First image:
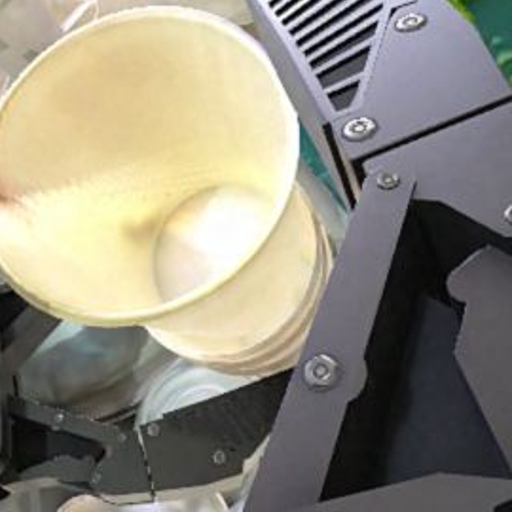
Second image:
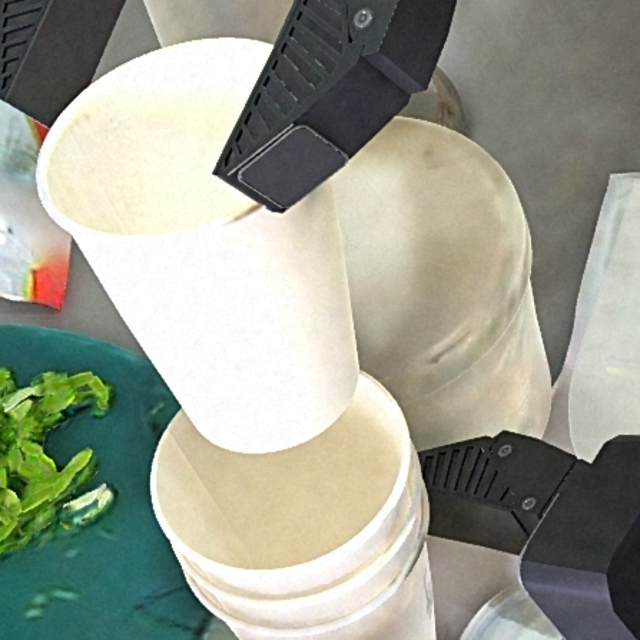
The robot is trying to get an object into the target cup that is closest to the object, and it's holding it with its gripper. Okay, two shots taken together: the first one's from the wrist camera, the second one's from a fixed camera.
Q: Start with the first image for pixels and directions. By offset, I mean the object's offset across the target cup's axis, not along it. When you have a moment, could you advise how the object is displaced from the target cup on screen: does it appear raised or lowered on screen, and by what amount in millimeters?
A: Lowered, 10.7 mm
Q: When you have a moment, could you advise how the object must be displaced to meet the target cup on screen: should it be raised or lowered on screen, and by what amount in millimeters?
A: Raised, 10.7 mm
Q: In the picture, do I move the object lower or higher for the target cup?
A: Move it higher in the picture.
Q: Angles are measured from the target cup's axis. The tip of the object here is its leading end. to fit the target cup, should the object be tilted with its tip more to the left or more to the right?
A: right
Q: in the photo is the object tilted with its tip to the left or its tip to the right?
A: left
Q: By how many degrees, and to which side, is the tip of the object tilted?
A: 5.5° to the left
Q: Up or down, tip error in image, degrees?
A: Up 3.1°
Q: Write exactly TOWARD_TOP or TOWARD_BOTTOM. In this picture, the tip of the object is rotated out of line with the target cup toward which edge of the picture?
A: TOWARD_TOP
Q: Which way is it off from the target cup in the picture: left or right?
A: Right
